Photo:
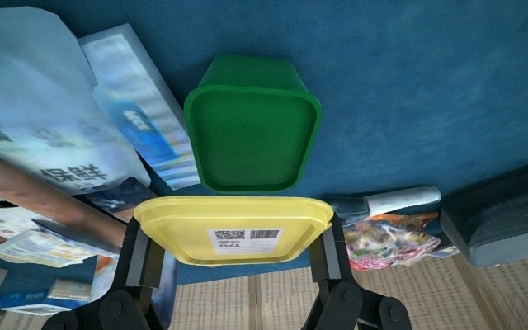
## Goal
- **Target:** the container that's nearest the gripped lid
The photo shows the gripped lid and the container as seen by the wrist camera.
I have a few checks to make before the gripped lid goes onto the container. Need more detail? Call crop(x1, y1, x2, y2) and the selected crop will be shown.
crop(60, 10, 340, 290)
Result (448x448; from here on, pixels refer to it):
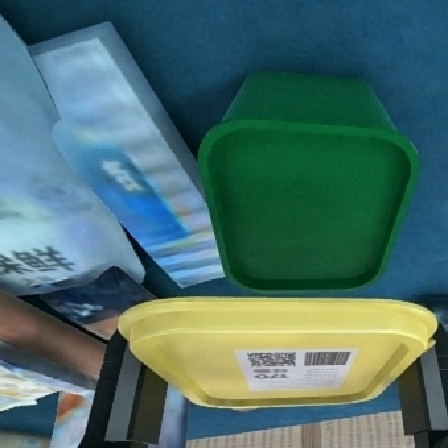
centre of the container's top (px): (308, 228)
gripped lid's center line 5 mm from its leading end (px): (287, 377)
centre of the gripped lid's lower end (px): (287, 361)
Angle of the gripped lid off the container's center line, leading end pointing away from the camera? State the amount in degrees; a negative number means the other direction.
-8
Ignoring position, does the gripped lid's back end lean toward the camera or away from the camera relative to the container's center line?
away
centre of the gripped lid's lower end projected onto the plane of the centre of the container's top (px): (290, 237)
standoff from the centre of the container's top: 51.6 mm
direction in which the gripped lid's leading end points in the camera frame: [-0.04, -0.85, 0.52]
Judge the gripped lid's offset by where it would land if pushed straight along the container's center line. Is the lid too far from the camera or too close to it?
Too far from the camera, by 5.2 mm.
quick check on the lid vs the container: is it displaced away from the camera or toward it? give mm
away from the camera, 5.2 mm
